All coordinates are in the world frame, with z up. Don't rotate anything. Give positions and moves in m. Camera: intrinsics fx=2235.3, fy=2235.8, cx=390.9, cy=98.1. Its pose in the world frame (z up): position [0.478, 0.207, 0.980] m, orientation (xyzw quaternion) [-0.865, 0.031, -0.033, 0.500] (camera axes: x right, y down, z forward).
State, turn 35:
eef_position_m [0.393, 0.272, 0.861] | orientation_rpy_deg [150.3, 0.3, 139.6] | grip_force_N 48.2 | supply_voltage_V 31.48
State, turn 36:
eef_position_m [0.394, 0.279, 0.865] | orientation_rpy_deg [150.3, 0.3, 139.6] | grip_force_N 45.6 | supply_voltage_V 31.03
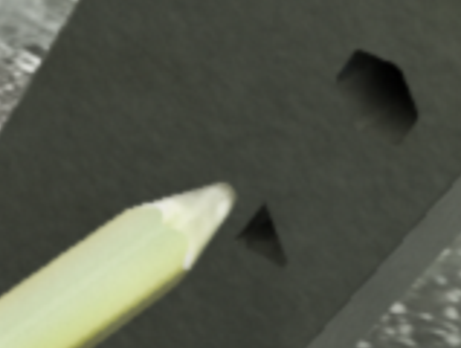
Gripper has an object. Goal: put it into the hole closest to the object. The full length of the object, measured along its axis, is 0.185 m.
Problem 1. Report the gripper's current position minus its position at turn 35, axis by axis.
[0.001, 0.007, 0.004]
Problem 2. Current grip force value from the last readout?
45.6 N
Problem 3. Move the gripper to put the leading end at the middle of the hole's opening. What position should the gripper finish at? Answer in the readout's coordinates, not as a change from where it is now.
[0.409, 0.293, 0.867]
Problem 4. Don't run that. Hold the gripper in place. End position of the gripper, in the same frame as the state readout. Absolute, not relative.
[0.394, 0.279, 0.865]
